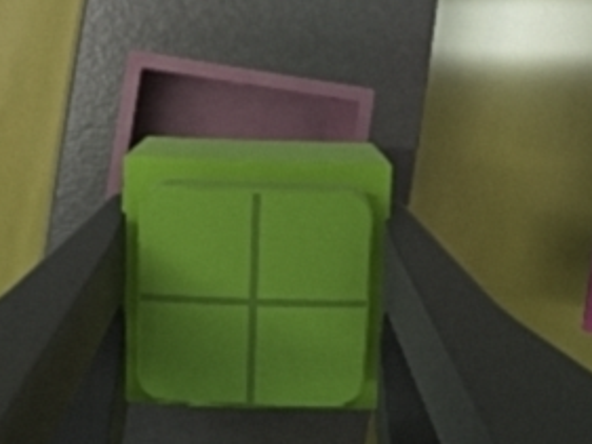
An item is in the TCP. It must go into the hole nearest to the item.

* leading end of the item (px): (256, 251)
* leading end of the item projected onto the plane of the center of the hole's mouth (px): (238, 236)
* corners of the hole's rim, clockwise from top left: (141, 65), (360, 100), (326, 315), (106, 293)
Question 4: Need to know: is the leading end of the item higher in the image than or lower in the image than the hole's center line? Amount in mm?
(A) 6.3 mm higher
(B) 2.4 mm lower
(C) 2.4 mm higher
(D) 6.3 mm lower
D
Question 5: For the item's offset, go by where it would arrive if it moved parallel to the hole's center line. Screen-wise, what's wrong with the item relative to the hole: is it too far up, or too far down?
It's too far down on the screen.
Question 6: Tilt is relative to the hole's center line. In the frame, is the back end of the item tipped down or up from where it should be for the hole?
down
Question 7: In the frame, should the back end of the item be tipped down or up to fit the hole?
up
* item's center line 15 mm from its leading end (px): (254, 280)
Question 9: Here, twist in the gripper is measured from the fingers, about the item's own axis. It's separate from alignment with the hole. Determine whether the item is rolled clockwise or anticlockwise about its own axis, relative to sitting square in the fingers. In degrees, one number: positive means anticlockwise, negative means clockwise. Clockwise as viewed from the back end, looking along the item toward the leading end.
0
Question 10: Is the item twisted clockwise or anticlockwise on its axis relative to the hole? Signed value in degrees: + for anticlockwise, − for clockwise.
8
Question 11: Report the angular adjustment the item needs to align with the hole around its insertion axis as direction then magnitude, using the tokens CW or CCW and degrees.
CW 8
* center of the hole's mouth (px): (236, 196)
